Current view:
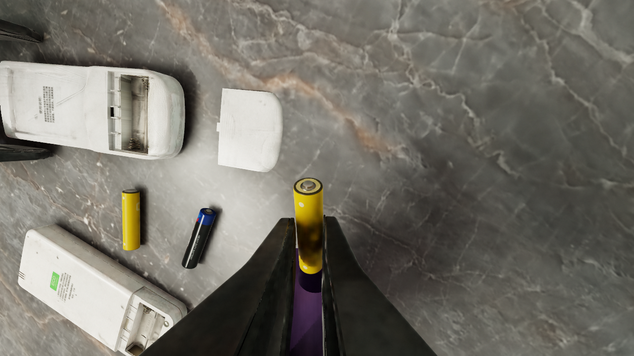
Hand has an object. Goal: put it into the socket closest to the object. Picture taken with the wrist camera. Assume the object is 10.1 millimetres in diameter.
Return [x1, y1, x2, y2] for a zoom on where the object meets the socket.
[240, 180, 380, 320]
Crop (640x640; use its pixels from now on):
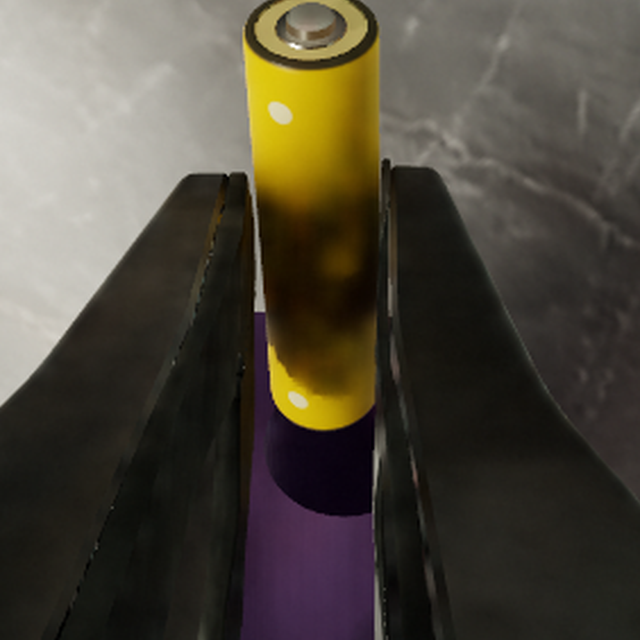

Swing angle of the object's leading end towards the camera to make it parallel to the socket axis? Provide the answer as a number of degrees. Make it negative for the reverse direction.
-2

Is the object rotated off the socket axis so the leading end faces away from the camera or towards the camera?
Towards

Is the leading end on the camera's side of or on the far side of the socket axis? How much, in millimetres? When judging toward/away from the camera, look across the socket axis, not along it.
Far side, 4 mm
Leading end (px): (326, 391)
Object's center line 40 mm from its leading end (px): (312, 52)
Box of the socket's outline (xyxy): [263, 372, 426, 516]
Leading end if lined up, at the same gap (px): (344, 425)
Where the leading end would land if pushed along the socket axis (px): (326, 407)
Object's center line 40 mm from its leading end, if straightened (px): (313, 61)
